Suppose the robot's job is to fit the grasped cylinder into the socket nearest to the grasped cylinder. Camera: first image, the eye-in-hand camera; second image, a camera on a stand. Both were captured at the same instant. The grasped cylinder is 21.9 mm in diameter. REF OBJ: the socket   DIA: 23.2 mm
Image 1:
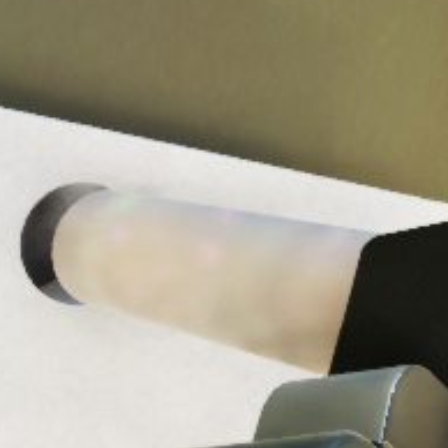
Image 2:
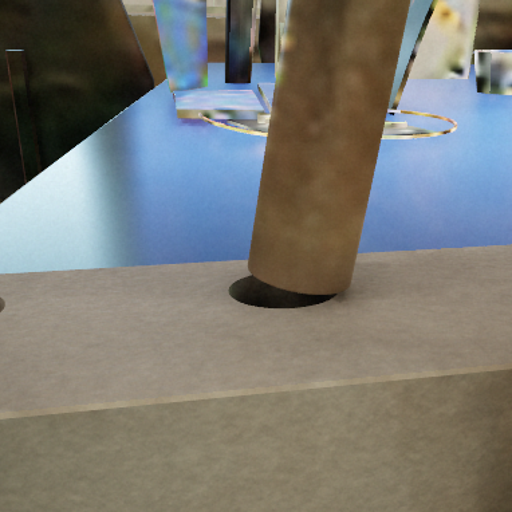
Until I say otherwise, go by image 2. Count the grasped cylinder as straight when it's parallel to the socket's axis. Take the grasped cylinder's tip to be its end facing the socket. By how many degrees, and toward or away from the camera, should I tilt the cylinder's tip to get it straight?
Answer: 2 degrees, toward the camera.

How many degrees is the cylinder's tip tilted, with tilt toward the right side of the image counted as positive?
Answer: -10°

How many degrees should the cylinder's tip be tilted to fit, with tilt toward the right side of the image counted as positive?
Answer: 10°

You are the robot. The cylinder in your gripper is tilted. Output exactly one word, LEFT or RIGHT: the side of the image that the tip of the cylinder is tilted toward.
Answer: LEFT

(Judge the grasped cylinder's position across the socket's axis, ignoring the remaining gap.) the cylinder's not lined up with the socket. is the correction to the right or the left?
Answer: to the left

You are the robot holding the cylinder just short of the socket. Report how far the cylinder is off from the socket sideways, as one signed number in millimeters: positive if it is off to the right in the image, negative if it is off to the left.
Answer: +3.3 mm

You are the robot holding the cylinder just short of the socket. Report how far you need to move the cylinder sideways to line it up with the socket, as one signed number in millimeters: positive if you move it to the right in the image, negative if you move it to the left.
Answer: -3.3 mm
